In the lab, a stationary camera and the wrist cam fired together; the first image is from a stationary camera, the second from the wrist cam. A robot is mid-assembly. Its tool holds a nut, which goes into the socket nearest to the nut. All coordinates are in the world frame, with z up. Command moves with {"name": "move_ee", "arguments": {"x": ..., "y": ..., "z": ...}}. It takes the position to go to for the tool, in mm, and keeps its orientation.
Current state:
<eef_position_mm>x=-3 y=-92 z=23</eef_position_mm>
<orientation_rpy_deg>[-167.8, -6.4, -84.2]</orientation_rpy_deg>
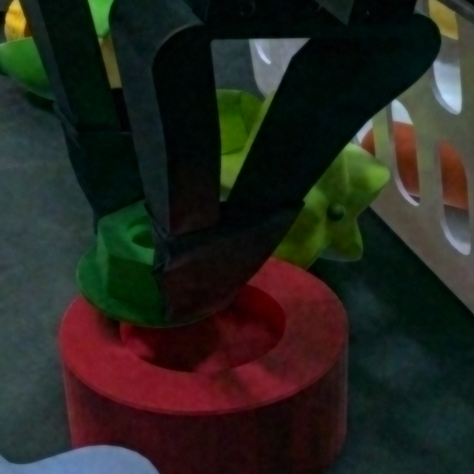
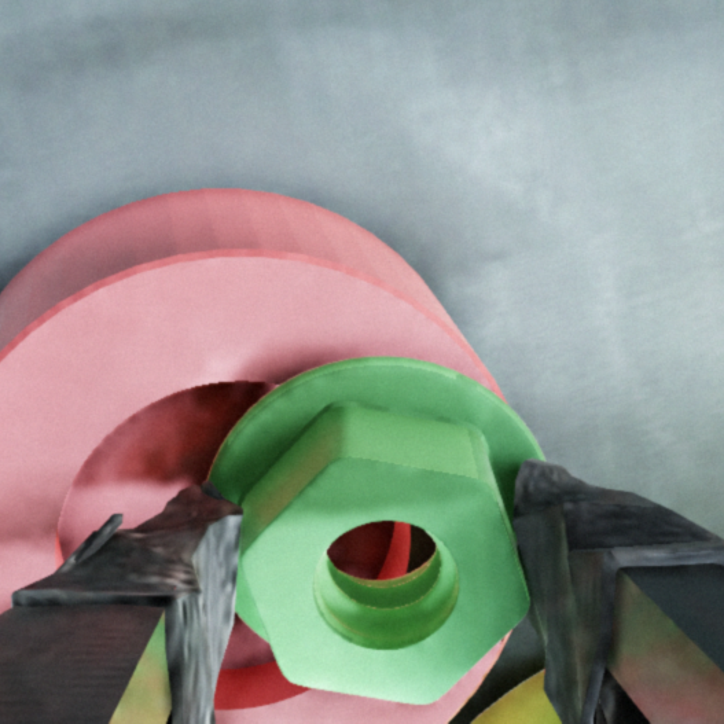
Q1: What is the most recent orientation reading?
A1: [-167.8, -6.4, -84.2]
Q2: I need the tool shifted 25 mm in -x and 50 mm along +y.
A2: {"name": "move_ee", "arguments": {"x": -28, "y": -42, "z": 23}}
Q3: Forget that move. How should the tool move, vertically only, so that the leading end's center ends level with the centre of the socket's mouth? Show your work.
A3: Now at x=-3 y=-92 z=23
Move by x=0 y=0 z=-5
x: -3 + 0 = -3
y: -92 + 0 = -92
z: 23 - 5 = 18
Answer: {"name": "move_ee", "arguments": {"x": -3, "y": -92, "z": 18}}
